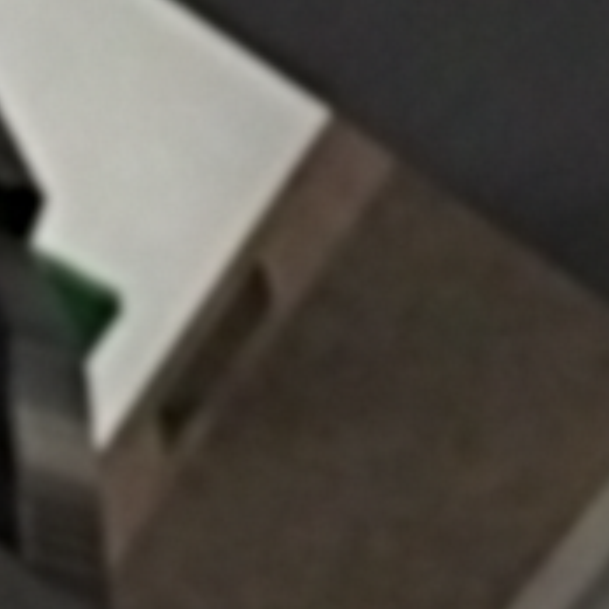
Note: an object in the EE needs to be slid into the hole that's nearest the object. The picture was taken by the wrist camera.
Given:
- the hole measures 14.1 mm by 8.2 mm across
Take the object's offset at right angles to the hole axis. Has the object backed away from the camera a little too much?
Yes
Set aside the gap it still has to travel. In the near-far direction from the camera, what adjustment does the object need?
Move it nearer the camera.
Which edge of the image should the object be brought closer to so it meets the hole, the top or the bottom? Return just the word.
top
